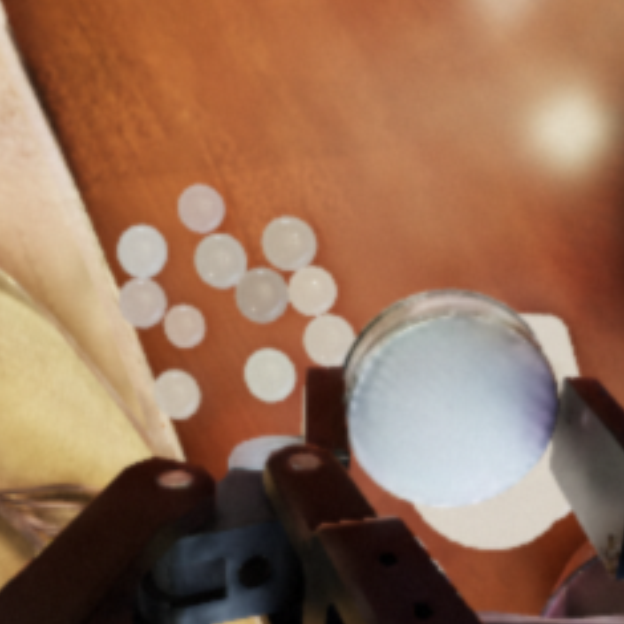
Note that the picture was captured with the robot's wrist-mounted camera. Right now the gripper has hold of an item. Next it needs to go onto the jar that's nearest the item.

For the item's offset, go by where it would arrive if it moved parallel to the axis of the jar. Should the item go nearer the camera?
No
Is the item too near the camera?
Yes
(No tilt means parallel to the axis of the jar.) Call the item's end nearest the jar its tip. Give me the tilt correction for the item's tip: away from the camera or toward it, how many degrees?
Away from the camera, 8°
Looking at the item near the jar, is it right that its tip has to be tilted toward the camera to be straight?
No
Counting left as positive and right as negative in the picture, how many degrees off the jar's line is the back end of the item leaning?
-18°
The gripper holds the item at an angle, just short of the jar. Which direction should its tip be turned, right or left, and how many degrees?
Right, 18 degrees
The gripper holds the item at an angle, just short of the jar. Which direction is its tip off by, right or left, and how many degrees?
Left, 18 degrees
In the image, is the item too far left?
Yes
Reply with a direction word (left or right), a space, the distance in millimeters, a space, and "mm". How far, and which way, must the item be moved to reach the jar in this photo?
right 12.7 mm
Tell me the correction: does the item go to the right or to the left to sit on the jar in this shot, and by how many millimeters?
To the right, 12.7 millimeters
